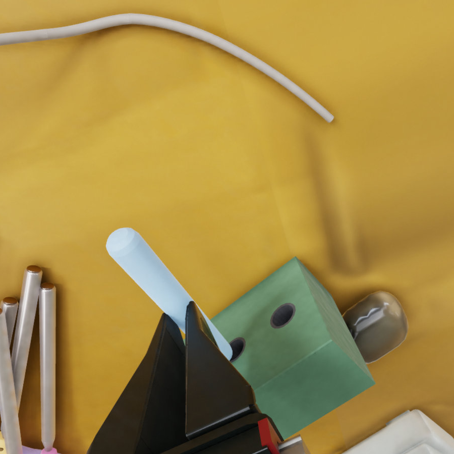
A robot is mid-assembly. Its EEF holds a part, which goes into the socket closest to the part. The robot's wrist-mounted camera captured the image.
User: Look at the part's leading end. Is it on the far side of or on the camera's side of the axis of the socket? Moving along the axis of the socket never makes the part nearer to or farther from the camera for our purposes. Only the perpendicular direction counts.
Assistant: camera's side
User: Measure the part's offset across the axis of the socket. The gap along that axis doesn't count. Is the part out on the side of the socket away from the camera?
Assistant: No
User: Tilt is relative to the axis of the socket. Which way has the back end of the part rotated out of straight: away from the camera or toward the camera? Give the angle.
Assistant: Toward the camera, 21.4°
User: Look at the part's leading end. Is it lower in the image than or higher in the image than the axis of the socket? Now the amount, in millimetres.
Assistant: 6.3 mm lower
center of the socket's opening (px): (233, 349)
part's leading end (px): (222, 355)
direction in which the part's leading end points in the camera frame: [0.33, 0.63, 0.71]
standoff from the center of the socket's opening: 5.4 mm
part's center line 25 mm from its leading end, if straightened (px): (191, 331)
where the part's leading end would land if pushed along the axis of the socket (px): (229, 360)
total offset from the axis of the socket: 6.8 mm
